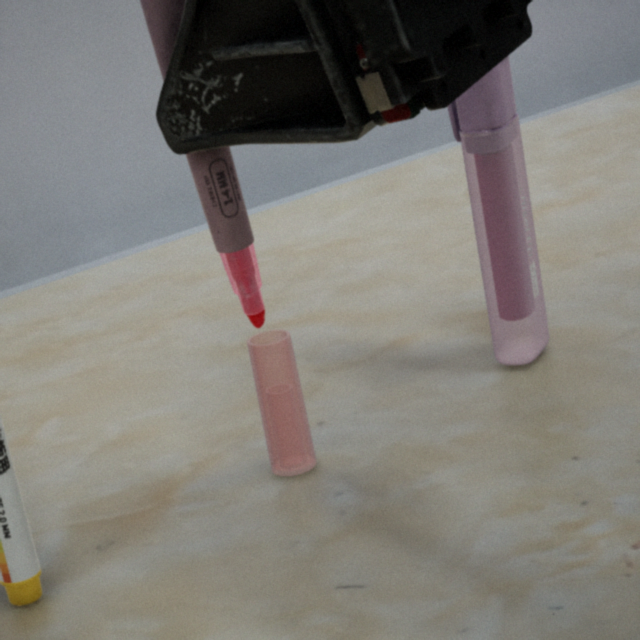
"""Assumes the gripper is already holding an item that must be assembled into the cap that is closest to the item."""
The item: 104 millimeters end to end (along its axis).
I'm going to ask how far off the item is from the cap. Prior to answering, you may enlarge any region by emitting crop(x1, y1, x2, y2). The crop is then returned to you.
crop(210, 240, 350, 380)
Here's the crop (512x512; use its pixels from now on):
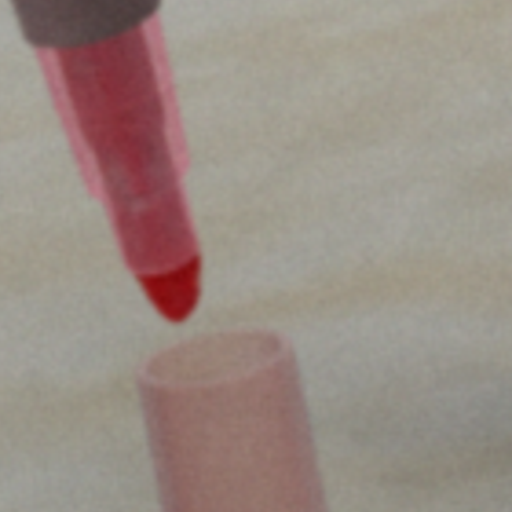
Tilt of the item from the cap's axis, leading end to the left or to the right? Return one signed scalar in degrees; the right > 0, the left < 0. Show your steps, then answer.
Leading end at [181, 321]
20 mm back along its center line: [114, 90]
If it were straight, that would be at [132, 78]
The difference has a component of 20.5 px to the left
At about 13.08 px/mm, that's 20.5 / 13.08 = 1.6 mm
Its tail end leans asin(1.6 / 20) = 5° that way, so its leading end points to the right
Answer: 5
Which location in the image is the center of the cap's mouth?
[213, 357]
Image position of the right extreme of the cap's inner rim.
[282, 343]
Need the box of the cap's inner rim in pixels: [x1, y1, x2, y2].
[146, 332, 281, 382]
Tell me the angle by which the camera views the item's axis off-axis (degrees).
66°
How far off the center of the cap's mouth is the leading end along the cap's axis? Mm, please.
3.7 mm
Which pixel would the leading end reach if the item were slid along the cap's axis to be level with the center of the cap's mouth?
[190, 364]
